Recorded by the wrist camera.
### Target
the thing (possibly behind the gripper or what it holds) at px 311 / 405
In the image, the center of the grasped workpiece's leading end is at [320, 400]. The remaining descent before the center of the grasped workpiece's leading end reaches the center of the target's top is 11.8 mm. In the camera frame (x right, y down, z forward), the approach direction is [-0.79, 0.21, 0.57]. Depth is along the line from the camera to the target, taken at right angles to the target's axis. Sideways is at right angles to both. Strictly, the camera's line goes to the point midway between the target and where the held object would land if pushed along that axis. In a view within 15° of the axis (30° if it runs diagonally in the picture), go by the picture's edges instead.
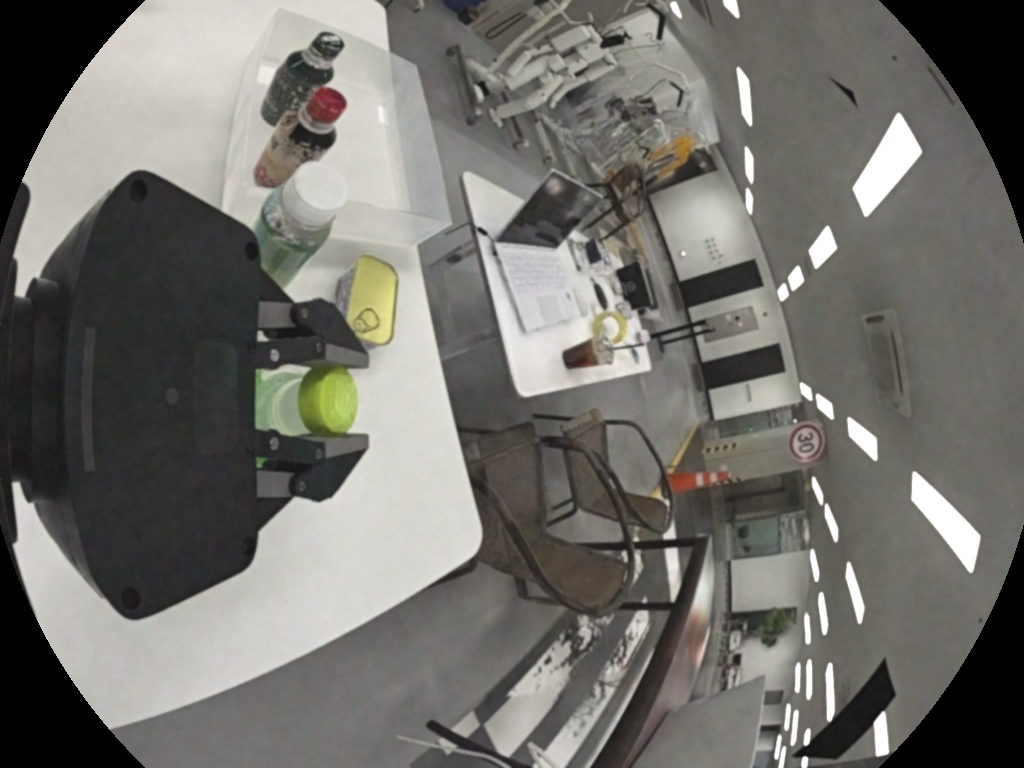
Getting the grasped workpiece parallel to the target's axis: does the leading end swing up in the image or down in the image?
down

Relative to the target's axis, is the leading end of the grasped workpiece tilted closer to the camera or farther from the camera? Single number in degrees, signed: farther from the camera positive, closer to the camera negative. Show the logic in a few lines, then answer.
Leading end at [320, 400]
10 mm back along its center line: [338, 400]
If it were straight, that would be at [329, 396]
The difference has a component of 7.6 px farther from the camera
At about 2.05 px/mm, that's 7.6 / 2.05 = 3.7 mm
Its tail end leans asin(3.7 / 10) = 22° that way, so its leading end points closer to the camera
Final answer: -22

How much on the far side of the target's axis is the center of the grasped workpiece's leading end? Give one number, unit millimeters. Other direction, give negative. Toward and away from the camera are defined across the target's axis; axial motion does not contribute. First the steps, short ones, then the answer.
Leading end at [320, 400], target at [311, 405]
Gap along the axis ≈ 11.8 mm
Pushed straight on, it lands at [310, 405]
Its miss has a component of 0.4 px closer to the camera
Scale that way ≈ 1.9 px/mm
Offset = 0.4 / 1.9 = 0.2 mm
Final answer: -0.2

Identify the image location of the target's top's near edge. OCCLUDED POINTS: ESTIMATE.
[288, 416]

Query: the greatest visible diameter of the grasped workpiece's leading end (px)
71

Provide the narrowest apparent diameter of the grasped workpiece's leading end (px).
43

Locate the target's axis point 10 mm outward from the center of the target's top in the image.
[319, 402]

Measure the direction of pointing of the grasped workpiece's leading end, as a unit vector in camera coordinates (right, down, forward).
[-0.99, 0.03, 0.15]

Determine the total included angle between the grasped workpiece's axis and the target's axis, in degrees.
29

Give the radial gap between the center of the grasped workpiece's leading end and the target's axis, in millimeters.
0.4
